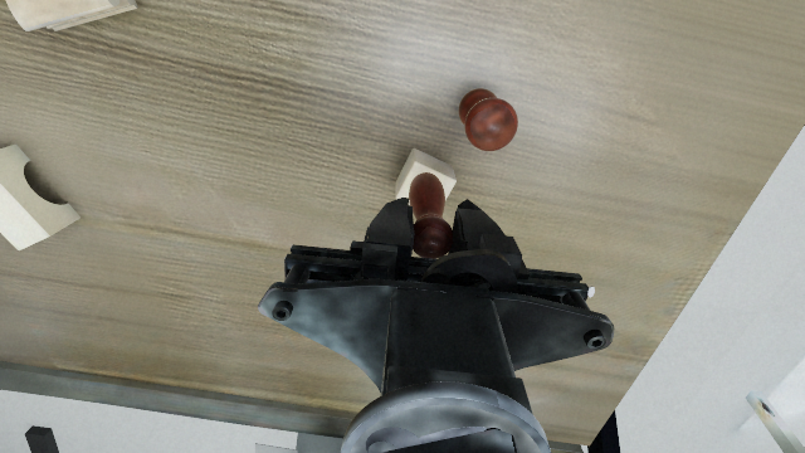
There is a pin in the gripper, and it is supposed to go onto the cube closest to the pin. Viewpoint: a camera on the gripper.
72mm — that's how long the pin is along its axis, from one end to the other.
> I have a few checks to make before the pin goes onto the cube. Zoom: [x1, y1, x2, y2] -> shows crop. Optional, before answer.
[350, 90, 530, 270]
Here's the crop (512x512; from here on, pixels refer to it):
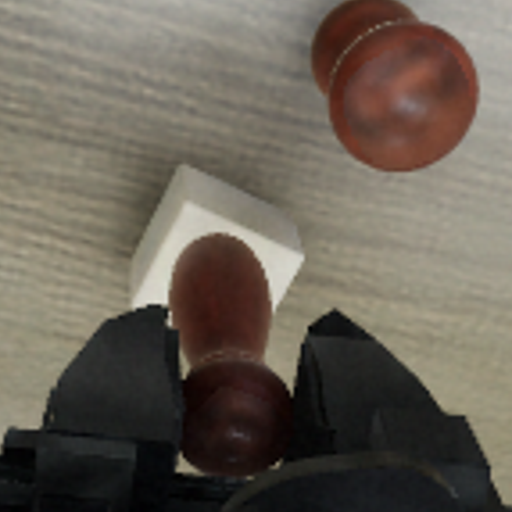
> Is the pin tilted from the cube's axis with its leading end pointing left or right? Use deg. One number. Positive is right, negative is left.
0
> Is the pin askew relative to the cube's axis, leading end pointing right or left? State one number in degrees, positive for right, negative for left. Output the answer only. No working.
0
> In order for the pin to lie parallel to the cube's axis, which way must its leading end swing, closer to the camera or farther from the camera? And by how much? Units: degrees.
3° closer
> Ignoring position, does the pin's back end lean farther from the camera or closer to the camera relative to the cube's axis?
Closer
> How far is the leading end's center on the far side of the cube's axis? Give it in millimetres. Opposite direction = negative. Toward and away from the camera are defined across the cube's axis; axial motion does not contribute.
-14
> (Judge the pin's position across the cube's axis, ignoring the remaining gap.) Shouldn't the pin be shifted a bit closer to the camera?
No
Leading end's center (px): [216, 273]
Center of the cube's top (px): [216, 284]
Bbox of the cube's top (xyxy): [128, 200, 307, 362]
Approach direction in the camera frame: [0.01, -0.46, 0.89]
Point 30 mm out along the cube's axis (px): [223, 341]
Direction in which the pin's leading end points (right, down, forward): [0.02, -0.42, 0.91]
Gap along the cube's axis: 28 mm
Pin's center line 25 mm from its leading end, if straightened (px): [222, 326]
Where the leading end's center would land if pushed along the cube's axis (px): [211, 226]
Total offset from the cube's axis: 14 mm
